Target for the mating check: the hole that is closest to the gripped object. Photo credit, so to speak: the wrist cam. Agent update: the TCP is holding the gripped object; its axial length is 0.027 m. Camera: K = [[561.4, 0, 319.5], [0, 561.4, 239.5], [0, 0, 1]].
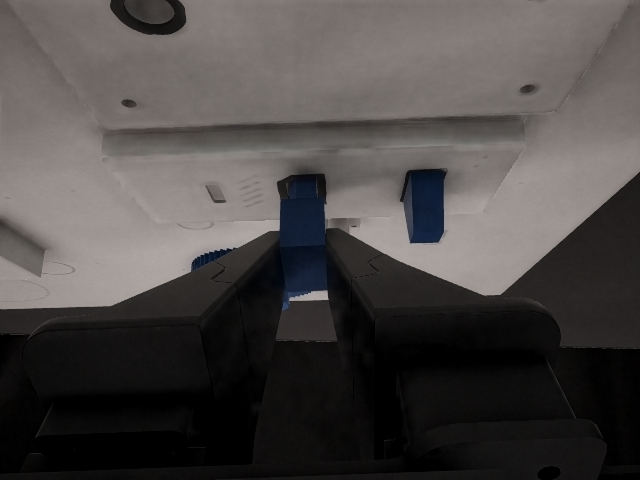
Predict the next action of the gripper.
Tilt the gripped object's tail end 19° away from the camera, pivoting on its leading end. Shift the gripped object 0.6 mm left and 6.7 mm away from the camera. Then guide it straight in.
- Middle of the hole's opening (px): [302, 190]
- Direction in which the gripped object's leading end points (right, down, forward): [-0.02, -0.78, 0.62]
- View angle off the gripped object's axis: 47°
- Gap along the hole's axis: 4.8 mm
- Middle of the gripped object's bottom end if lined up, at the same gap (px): [302, 205]
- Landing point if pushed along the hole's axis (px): [304, 181]
